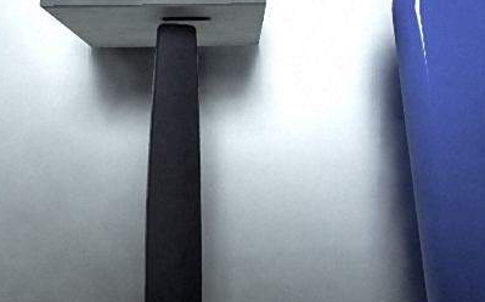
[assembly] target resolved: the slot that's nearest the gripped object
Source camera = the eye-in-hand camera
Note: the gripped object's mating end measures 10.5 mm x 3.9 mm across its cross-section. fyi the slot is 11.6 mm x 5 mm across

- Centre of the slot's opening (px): (185, 18)
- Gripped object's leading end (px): (176, 24)
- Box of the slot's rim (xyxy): [162, 16, 209, 21]
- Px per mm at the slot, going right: 4.0
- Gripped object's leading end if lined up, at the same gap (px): (185, 24)
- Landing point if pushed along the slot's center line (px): (177, 18)
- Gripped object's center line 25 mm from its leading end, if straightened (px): (175, 125)
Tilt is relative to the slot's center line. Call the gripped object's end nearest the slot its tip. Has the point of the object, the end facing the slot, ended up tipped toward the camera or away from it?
Away from it
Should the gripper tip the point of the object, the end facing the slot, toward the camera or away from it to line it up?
Toward the camera
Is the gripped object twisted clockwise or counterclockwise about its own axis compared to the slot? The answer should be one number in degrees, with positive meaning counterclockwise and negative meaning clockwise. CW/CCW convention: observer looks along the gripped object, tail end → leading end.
-16
